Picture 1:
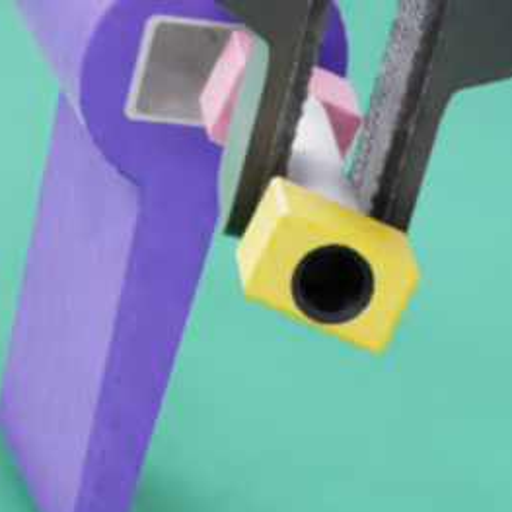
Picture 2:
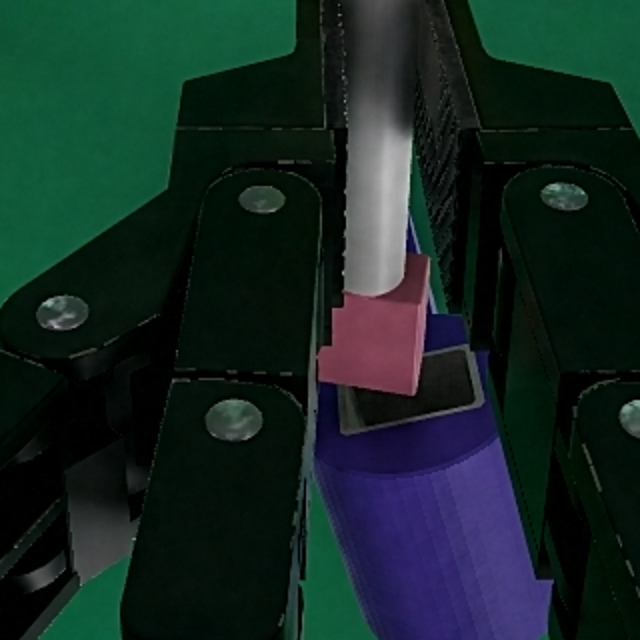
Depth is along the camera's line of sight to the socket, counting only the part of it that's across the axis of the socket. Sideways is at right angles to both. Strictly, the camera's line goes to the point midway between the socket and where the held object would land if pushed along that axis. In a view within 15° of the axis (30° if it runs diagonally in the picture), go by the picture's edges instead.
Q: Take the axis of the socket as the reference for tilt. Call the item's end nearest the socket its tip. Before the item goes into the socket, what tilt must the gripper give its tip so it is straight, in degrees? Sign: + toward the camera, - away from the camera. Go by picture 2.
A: +11°
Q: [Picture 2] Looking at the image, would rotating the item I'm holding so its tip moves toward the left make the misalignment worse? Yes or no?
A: Yes
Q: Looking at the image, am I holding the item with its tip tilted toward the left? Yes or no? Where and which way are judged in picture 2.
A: Yes
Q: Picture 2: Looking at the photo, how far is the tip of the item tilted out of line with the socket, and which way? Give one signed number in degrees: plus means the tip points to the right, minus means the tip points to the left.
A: -14°
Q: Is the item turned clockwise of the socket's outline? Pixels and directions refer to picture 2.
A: Yes.
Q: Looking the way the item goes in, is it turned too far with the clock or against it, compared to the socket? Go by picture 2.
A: With it
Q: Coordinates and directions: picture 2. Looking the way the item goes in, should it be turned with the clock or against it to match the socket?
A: Against it
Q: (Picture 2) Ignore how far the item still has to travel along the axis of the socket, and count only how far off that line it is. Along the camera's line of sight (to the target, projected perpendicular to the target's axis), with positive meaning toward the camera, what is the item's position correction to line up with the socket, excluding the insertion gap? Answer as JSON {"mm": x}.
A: {"mm": -1}
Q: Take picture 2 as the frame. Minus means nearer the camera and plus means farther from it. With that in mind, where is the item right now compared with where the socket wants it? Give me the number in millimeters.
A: -1 mm
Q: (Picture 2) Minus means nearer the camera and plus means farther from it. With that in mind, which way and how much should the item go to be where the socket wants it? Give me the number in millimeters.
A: +1 mm
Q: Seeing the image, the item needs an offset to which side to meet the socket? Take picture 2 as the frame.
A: The right
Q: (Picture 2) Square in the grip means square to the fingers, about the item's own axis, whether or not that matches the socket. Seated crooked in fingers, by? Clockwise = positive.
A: +12°
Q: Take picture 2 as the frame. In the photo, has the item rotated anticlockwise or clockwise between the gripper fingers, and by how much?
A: It has rotated 12° clockwise between the fingers.
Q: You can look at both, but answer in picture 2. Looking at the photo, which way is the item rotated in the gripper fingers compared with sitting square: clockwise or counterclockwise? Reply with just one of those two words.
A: clockwise
